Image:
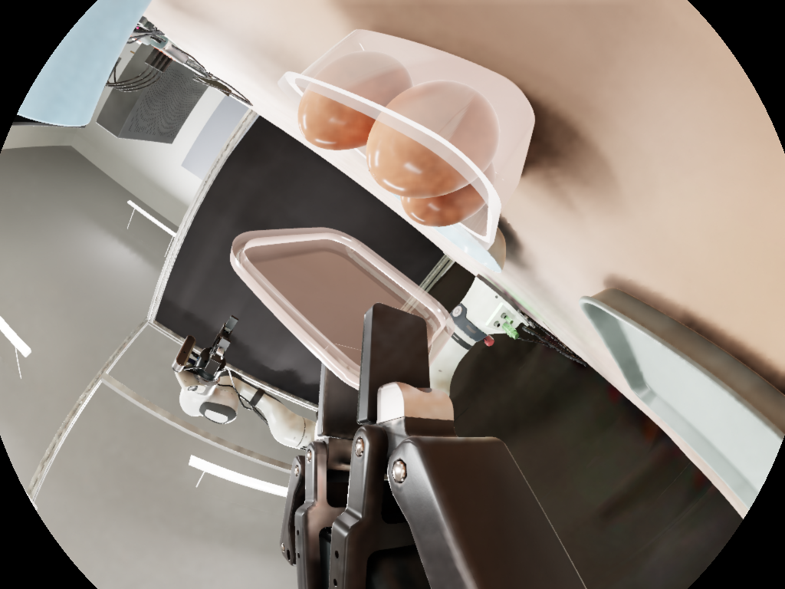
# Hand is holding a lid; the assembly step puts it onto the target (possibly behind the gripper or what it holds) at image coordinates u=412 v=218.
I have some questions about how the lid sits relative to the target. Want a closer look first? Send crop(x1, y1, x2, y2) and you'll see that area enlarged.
crop(90, 110, 480, 500)
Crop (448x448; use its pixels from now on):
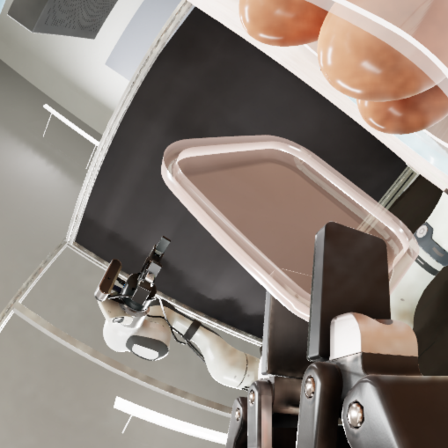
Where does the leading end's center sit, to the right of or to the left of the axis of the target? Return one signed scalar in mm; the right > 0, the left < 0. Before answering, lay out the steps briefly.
Leading end at (306, 199), target at (370, 124)
Gap along the axis ≈ 41.5 mm
Pushed straight on, it lands at (367, 122)
Its miss has a component of 4.4 px to the left
Scale that way ≈ 2.42 px/mm
Offset = 4.4 / 2.42 = 1.8 mm
=> -1.8
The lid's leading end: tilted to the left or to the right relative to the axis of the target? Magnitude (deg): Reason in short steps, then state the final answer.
Leading end at (306, 199)
10 mm back along its center line: (297, 217)
If it were straight, that would be at (293, 217)
The difference has a component of 2.7 px to the right
At about 2.27 px/mm, that's 2.7 / 2.27 = 1.2 mm
Its rear end leans asin(1.2 / 10) = 7° that way, so its leading end points to the left
=> left, 7°
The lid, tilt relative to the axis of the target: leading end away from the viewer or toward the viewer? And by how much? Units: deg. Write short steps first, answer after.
If it were straight, the lid would be seen about 103° from end-on
It's seen about 116° from end-on
Its rear end leans 116 - 103 = 13° away from the viewer, so its leading end points toward the viewer
=> toward, 13°
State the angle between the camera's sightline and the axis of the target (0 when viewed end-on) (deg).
86°
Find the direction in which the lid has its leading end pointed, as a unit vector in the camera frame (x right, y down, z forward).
[0.50, -0.76, -0.41]
